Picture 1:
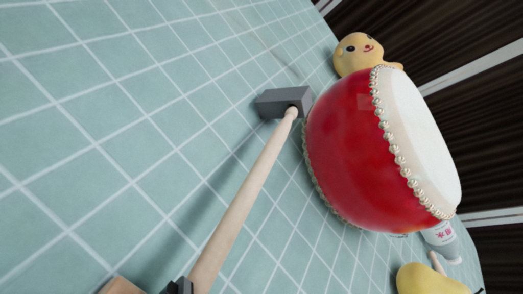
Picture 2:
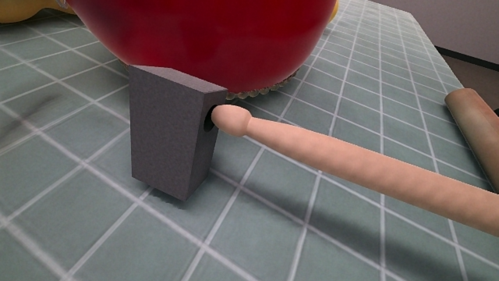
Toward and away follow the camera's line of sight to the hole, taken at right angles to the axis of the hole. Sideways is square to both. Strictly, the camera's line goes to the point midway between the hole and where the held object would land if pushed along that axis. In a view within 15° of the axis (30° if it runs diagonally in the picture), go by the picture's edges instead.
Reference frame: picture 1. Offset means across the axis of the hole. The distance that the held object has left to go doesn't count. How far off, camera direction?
2.4 mm too close to the camera.
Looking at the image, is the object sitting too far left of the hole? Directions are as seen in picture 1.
No
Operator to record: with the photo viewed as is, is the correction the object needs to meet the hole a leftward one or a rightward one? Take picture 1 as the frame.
Leftward
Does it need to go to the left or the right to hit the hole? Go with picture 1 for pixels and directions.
left
